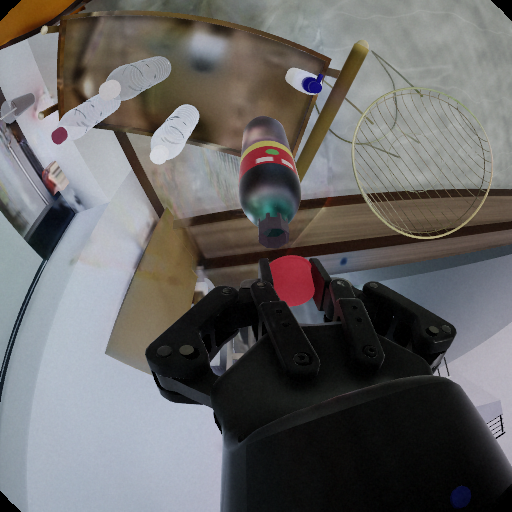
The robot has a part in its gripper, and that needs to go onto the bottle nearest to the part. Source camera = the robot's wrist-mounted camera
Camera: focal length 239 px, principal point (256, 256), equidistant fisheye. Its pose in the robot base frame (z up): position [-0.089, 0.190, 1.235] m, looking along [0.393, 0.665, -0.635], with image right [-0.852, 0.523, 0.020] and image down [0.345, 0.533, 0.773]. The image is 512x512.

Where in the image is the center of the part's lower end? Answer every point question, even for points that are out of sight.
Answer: (288, 271)
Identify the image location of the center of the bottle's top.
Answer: (273, 238)
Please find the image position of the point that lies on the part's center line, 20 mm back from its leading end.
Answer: (292, 294)
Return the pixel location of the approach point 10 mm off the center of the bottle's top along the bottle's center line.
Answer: (274, 247)
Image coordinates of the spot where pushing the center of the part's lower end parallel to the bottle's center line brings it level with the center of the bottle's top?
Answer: (284, 236)
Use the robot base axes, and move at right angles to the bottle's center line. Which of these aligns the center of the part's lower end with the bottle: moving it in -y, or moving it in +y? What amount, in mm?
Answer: -y, 2.8 mm
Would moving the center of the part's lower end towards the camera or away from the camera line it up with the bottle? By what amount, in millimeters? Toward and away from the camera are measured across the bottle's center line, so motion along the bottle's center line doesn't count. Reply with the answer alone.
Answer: Away, 0.5 mm
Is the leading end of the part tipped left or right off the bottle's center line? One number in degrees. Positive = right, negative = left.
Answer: -1
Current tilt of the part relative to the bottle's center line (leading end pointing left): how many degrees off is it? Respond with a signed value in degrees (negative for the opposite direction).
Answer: 1
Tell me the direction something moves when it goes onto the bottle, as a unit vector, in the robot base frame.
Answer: [0.00, 0.00, -1.00]
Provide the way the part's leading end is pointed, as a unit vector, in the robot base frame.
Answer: [0.05, 0.06, -1.00]
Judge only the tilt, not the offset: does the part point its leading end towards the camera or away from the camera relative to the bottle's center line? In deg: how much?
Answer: Away, 4°
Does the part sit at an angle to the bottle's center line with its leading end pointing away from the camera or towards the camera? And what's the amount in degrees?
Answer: Away, 4°
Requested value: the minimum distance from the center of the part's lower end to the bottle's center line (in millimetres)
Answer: 8.5 mm
